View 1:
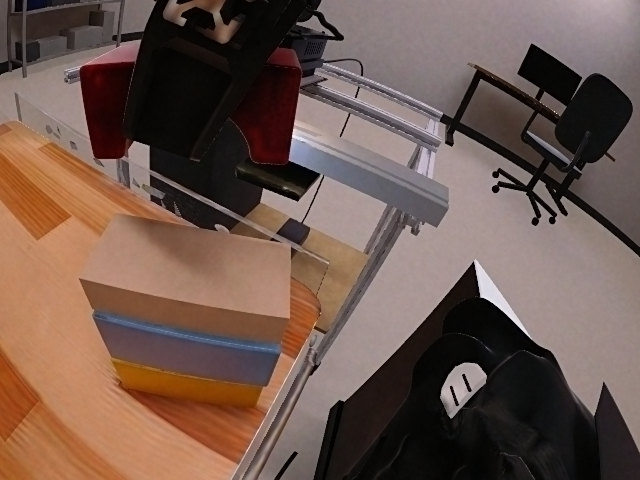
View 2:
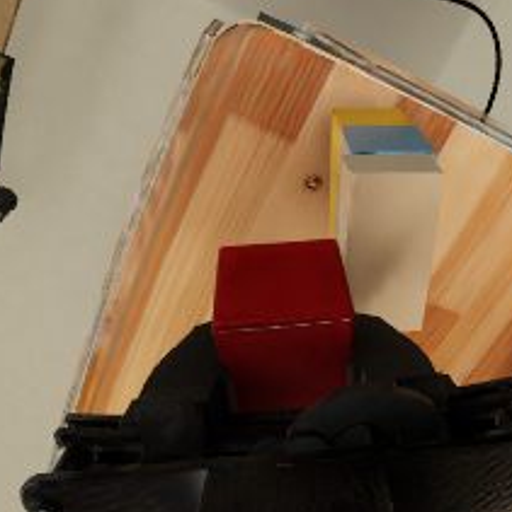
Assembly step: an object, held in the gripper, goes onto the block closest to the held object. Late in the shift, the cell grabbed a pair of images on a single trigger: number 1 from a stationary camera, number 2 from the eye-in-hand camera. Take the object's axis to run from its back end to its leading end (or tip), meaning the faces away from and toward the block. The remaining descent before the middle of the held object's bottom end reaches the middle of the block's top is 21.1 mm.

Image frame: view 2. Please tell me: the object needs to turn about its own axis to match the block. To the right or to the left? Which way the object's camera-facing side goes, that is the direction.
right
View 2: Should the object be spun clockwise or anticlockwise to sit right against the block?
clockwise
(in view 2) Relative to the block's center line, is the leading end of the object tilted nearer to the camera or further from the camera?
nearer
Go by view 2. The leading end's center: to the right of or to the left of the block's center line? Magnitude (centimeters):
3.33 cm left
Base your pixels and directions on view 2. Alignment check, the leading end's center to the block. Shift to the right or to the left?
right
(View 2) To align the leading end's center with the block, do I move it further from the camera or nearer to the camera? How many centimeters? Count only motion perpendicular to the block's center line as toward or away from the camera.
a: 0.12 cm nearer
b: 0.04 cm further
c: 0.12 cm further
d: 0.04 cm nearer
a
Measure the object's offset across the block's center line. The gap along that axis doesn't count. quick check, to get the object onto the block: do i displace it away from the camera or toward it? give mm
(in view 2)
toward the camera, 1.2 mm
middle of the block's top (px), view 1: [189, 260]
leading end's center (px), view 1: [194, 139]
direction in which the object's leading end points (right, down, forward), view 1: [-0.19, 0.72, 0.66]
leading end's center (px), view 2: [287, 325]
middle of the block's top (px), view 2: [389, 260]
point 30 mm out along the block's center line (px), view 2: [410, 318]
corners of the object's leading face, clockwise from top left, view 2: [217, 244], [337, 233], [342, 386], [249, 394]
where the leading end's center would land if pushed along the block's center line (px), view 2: [285, 284]
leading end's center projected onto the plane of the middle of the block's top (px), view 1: [190, 191]
